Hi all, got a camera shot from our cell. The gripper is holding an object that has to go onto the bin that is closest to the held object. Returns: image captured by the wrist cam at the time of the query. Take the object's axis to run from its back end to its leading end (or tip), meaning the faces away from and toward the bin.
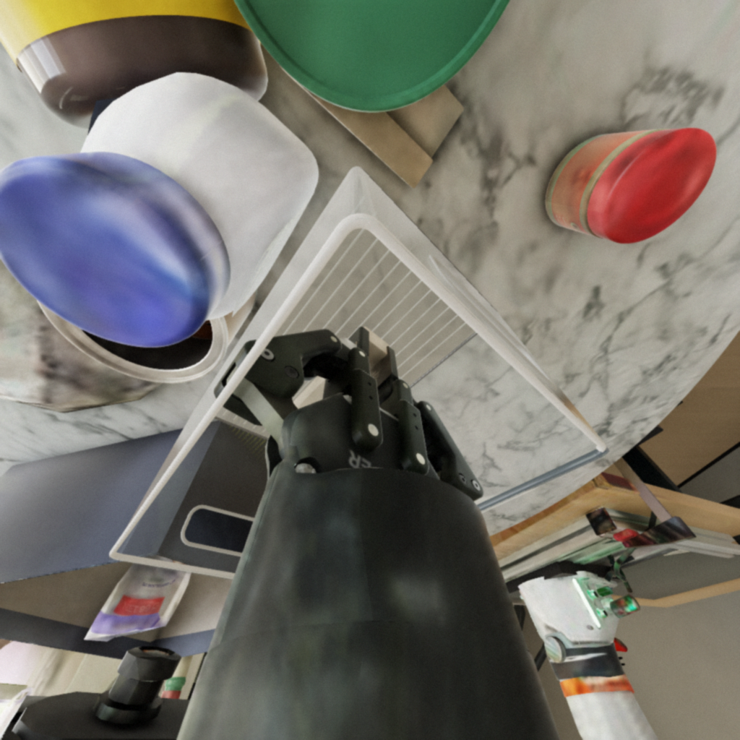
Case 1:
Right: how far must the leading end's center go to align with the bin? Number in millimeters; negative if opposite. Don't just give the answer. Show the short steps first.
Leading end at [337, 375], bin at [331, 366]
Gap along the axis ≈ 19.4 mm
Pushed straight on, it lands at [338, 360]
Its miss has a component of 6.9 px right
Scale that way ≈ 1.17 px/mm
Offset = 6.9 / 1.17 = 5.9 mm
Answer: -5.9

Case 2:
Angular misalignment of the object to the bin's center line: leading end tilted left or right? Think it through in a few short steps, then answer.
Leading end at [337, 375]
10 mm back along its center line: [336, 382]
If it were straight, that would be at [337, 383]
The difference has a component of 0.7 px left
At about 1.31 px/mm, that's 0.7 / 1.31 = 0.5 mm
Its back end leans asin(0.5 / 10) = 3° that way, so its leading end points right
Answer: right

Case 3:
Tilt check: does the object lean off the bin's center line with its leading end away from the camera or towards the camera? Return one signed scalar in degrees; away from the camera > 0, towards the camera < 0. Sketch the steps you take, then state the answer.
If it were straight, the object would be seen about 40° from end-on
It's seen about 36° from end-on
Its back end leans 40 - 36 = 4° towards the camera, so its leading end points away from the camera
Answer: 4

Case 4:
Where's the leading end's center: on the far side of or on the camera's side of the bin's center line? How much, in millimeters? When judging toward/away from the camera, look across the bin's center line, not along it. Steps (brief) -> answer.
Leading end at [337, 375], bin at [331, 366]
Gap along the axis ≈ 19.4 mm
Pushed straight on, it lands at [338, 360]
Its miss has a component of 6.9 px towards the camera
Scale that way ≈ 0.92 px/mm
Offset = 6.9 / 0.92 = 7.5 mm
Answer: camera's side, 7.5 mm

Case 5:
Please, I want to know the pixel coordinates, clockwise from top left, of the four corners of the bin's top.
[355, 160], [502, 312], [320, 461], [192, 410]

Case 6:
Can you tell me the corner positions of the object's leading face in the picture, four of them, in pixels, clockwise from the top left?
[365, 325], [389, 344], [315, 414], [292, 401]

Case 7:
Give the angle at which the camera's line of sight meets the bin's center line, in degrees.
38°

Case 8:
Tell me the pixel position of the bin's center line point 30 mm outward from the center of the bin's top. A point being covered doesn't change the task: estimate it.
[328, 390]

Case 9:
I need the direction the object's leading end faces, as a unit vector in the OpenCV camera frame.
[0.00, -0.57, 0.82]
